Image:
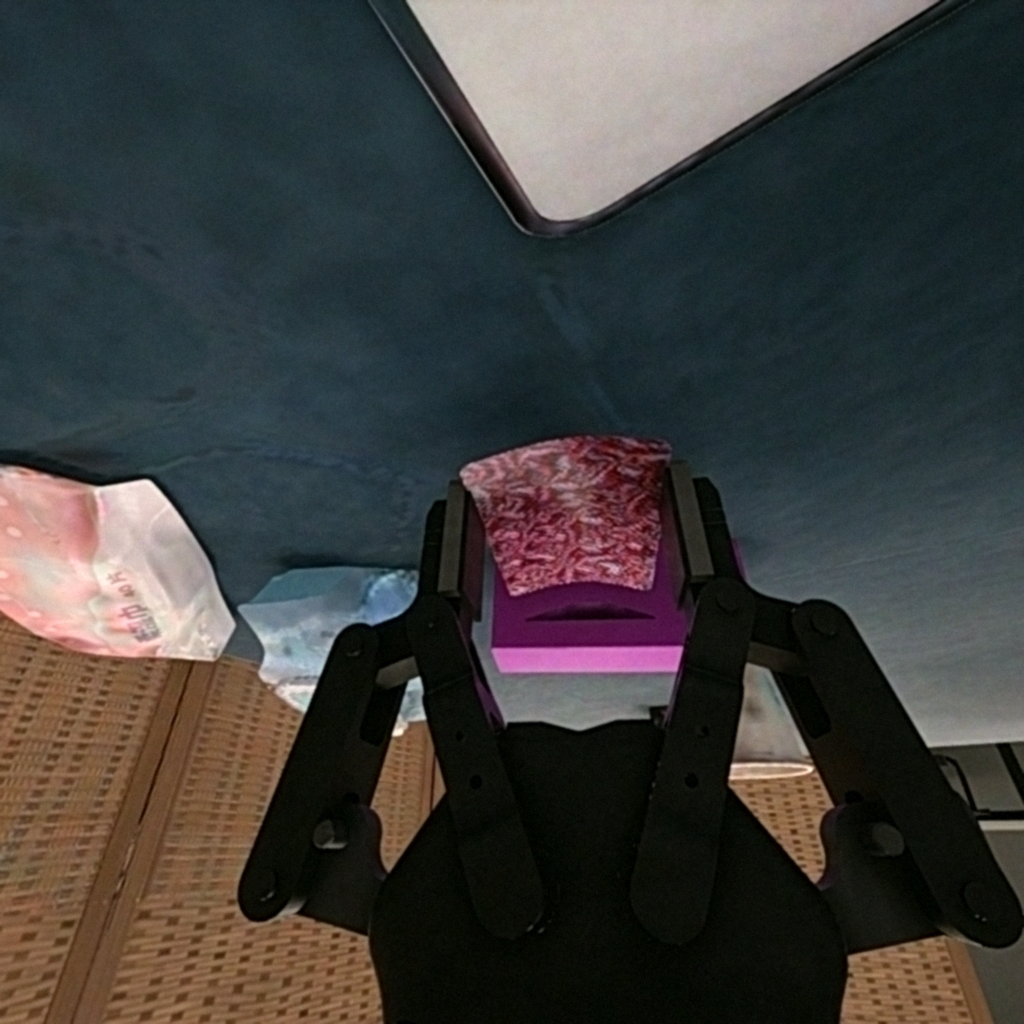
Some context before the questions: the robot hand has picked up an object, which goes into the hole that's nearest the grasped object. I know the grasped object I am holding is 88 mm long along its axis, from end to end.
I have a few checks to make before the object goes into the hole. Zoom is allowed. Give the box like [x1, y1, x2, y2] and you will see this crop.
[420, 350, 730, 660]
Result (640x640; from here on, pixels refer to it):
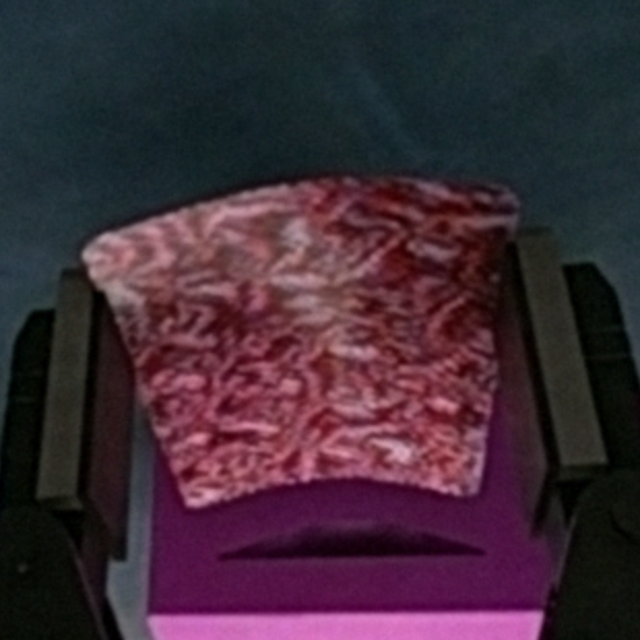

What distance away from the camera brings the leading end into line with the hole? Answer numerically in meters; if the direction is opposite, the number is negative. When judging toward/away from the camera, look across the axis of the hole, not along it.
0.003

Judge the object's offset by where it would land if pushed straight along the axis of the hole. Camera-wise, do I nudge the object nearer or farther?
farther

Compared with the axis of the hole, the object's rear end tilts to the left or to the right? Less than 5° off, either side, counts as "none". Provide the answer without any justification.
none

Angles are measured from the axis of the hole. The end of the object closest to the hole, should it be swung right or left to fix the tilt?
It should be swung left.

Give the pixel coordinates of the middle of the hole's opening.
(348, 538)

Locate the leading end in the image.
(330, 489)

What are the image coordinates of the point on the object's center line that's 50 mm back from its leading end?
(312, 355)

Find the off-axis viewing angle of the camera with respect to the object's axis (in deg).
25°

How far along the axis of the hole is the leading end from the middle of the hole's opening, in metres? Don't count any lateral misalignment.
0.031 m

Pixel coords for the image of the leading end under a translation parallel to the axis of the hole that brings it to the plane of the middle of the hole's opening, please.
(328, 548)

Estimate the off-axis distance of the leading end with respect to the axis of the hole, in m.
0.005 m
